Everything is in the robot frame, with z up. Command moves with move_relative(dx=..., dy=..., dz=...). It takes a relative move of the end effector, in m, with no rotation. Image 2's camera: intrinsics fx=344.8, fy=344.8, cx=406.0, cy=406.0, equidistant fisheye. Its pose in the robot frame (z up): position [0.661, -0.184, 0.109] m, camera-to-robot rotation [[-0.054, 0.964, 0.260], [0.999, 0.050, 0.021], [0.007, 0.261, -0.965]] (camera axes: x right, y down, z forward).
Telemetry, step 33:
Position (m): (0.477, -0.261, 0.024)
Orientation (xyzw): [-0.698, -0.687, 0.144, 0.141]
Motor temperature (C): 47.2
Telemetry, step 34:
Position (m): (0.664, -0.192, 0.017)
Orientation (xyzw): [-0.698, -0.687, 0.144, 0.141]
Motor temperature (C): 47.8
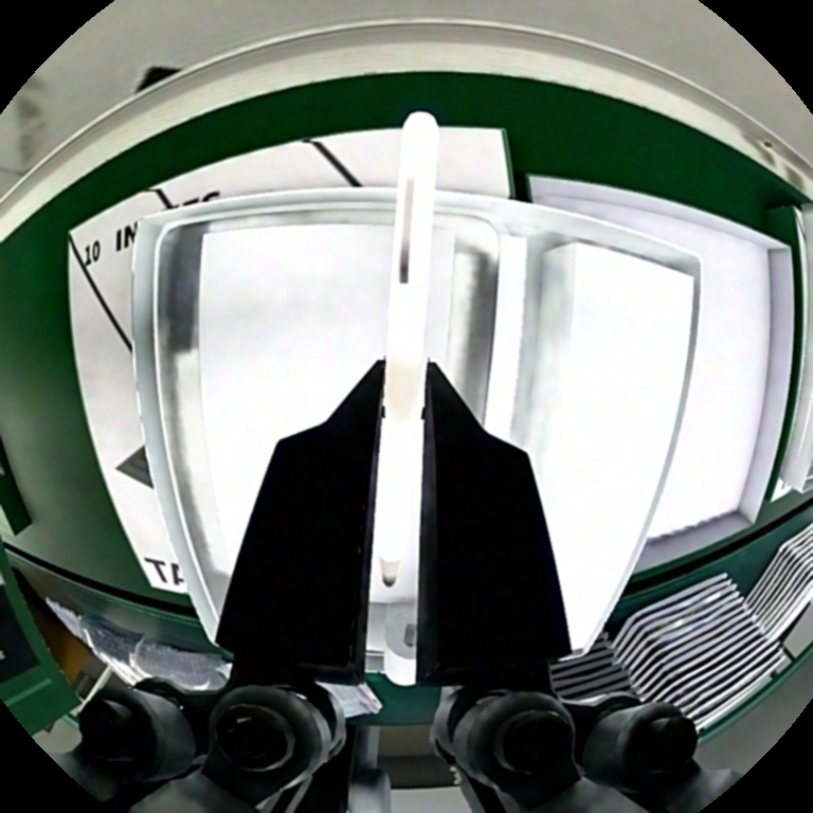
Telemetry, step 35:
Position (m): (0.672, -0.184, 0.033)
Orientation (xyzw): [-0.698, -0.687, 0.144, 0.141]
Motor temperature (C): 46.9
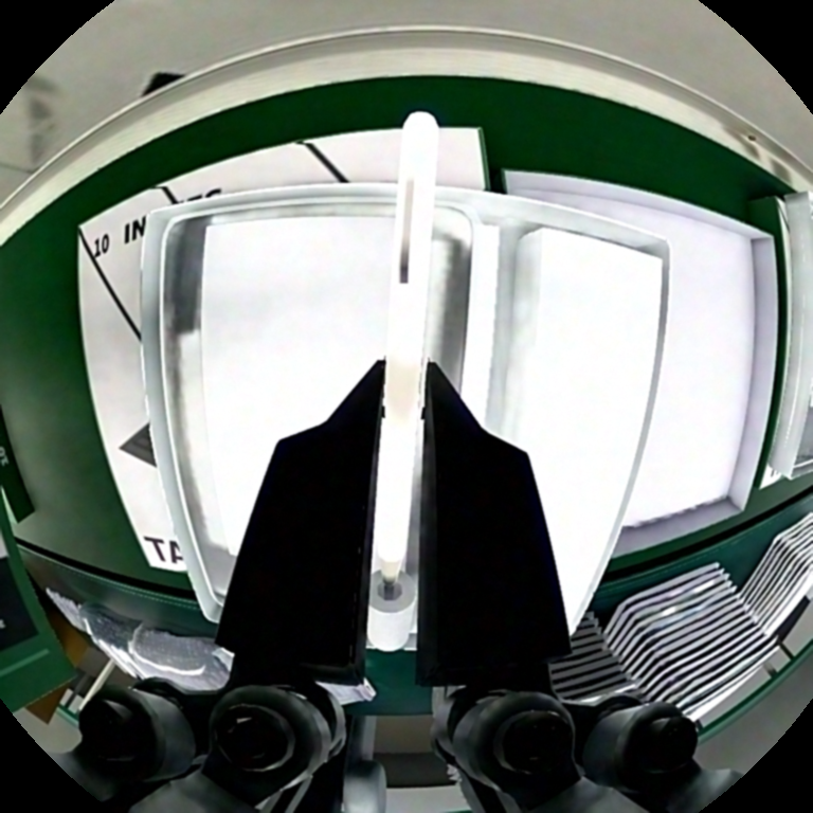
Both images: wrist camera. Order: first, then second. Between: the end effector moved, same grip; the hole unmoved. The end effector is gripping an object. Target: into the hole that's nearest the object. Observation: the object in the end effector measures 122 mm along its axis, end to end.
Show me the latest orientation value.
[-0.698, -0.687, 0.144, 0.141]

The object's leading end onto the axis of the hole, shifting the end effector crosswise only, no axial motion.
move_relative(dx=-0.003, dy=0.000, dz=-0.009)

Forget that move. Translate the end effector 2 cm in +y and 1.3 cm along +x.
move_relative(dx=0.013, dy=0.020, dz=0.000)

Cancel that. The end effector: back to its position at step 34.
move_relative(dx=-0.008, dy=-0.008, dz=-0.016)
